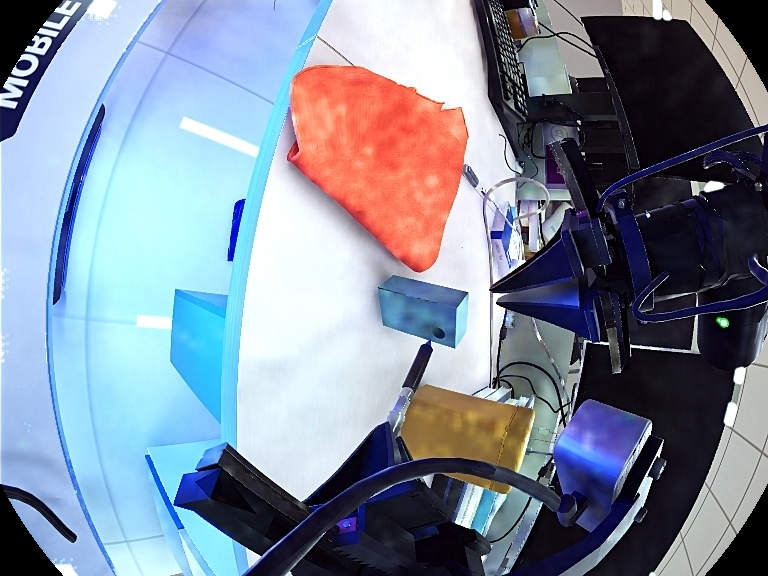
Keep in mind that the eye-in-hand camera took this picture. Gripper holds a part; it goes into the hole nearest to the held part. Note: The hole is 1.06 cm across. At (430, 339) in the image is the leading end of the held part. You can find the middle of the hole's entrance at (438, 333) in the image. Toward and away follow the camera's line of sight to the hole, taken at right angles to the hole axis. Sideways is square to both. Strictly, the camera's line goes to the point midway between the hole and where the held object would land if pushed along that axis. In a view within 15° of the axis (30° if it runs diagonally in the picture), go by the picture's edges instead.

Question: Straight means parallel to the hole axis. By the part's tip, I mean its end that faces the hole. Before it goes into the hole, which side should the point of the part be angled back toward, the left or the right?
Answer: It should be angled back toward the right.
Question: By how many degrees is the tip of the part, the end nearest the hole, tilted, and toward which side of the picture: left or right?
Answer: 11° to the left
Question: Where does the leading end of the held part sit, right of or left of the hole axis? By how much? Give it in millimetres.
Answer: 2 mm left
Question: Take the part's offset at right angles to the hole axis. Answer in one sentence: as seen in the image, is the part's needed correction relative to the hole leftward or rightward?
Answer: Its needed correction is rightward.
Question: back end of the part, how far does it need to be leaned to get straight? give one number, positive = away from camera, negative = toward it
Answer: +6°
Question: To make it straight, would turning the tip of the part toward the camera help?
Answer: Yes
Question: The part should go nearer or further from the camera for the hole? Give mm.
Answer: Nearer, 5 mm.
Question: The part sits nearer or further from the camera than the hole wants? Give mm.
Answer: Further, 5 mm.
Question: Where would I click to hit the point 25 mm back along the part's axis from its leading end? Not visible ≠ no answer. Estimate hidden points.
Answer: (420, 362)
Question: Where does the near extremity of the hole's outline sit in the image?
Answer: (441, 329)
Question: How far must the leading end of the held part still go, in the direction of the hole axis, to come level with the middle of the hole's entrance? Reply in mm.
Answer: 6 mm
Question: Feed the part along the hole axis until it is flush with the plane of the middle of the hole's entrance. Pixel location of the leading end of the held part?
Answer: (433, 335)
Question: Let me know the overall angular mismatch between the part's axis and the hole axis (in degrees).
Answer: 12
